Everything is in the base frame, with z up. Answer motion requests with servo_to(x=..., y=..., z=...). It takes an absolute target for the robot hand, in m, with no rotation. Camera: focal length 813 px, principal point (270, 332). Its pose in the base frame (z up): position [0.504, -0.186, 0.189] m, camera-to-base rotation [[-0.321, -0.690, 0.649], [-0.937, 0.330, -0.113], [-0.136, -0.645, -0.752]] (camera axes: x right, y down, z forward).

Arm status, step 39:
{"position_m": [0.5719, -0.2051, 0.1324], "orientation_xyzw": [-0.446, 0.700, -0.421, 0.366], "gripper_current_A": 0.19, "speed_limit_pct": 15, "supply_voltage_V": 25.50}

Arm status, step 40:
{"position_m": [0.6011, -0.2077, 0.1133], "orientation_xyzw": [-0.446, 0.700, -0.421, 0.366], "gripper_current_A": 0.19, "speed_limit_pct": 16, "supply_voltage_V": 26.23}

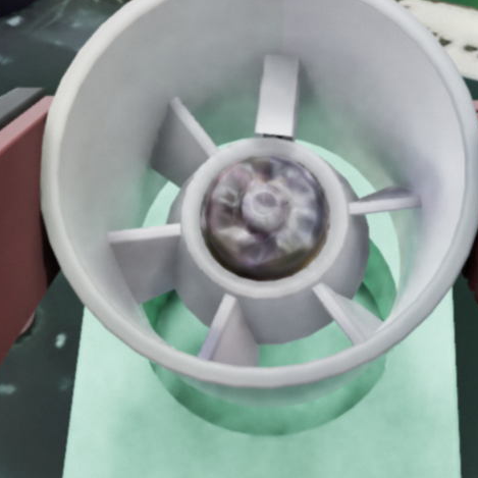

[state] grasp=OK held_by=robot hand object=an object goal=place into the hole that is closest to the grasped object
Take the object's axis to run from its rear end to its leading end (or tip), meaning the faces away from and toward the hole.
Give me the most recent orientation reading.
[-0.446, 0.700, -0.421, 0.366]
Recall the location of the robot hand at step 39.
[0.5719, -0.2051, 0.1324]
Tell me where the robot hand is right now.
[0.6011, -0.2077, 0.1133]
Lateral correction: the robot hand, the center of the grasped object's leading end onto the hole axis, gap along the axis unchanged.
servo_to(x=0.6013, y=-0.2077, z=0.1134)
